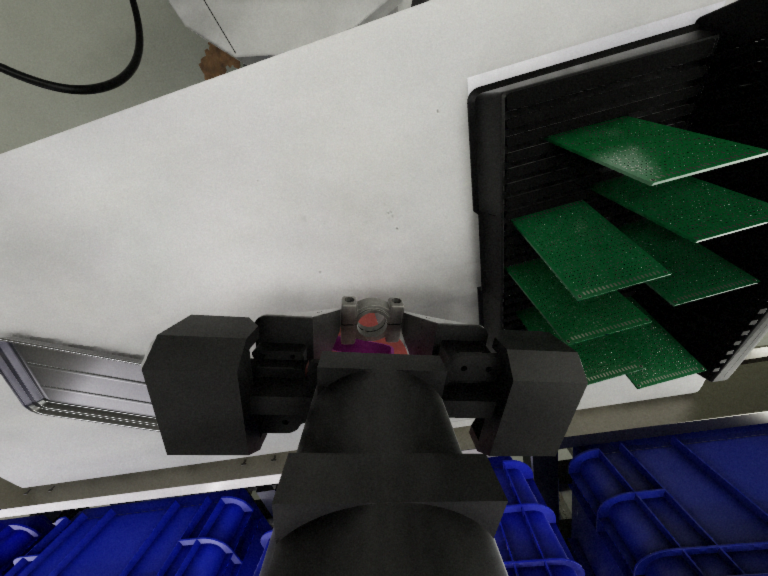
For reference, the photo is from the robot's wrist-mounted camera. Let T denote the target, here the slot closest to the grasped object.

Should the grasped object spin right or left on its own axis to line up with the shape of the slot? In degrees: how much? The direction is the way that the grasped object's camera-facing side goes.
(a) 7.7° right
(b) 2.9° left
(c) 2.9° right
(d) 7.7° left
d
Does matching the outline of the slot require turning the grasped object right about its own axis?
No
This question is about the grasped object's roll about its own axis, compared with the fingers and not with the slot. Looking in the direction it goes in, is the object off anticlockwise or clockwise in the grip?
anticlockwise
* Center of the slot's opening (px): (363, 347)
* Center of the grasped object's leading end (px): (369, 339)
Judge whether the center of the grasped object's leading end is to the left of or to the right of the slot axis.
Right
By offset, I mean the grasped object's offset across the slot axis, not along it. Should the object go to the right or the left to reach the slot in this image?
The left
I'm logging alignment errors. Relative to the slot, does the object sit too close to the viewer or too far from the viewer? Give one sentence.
It sits too close to the viewer.
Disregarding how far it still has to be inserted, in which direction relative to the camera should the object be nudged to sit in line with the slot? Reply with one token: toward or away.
away
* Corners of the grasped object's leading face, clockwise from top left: (340, 334), (395, 333), (398, 343), (340, 345)
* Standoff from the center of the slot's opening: 16 mm
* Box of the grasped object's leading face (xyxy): [340, 333, 398, 345]
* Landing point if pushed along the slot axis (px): (365, 352)
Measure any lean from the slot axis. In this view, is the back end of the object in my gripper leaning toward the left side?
Yes
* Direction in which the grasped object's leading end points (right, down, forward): [-0.10, 0.88, 0.46]
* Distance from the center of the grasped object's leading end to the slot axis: 6 mm
